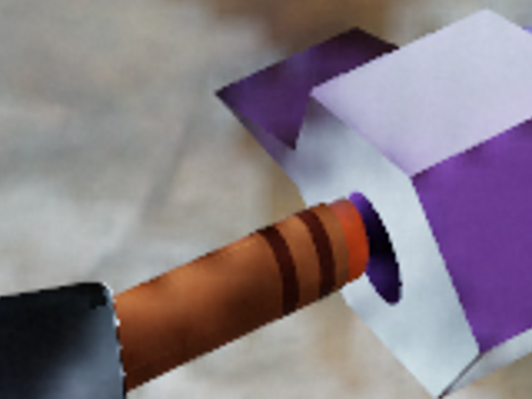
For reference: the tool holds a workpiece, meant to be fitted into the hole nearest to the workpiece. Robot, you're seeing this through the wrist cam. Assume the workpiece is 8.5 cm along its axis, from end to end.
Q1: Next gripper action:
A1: Swing the workpiece's tail end 7 deg away from the camera, pivoting on its leading end. Move the workpiece 2.5 mm down in the image and 11.9 mm away from the camera. Then push it straight in.

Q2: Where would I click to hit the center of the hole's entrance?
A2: (373, 249)

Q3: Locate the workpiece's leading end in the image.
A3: (352, 236)

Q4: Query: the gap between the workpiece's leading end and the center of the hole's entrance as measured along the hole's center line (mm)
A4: 5.8

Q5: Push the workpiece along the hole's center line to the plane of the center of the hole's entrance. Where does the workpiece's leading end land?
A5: (395, 215)
